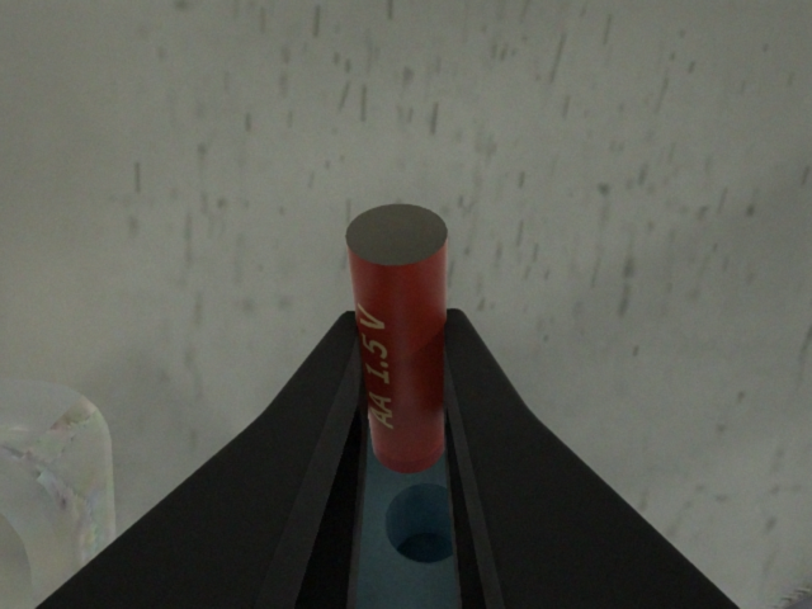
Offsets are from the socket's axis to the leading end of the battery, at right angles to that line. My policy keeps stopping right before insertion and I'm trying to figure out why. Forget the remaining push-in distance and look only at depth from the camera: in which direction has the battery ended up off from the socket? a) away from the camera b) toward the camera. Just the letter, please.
a
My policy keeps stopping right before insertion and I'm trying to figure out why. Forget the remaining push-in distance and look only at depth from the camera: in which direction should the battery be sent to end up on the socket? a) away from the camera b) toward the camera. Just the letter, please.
b
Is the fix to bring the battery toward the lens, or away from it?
Toward the lens, 4.0 mm.
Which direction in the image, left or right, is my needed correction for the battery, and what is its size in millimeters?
Right, 3.0 mm
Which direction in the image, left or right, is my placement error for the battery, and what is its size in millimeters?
Left, 3.0 mm
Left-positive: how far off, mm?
3.0 mm
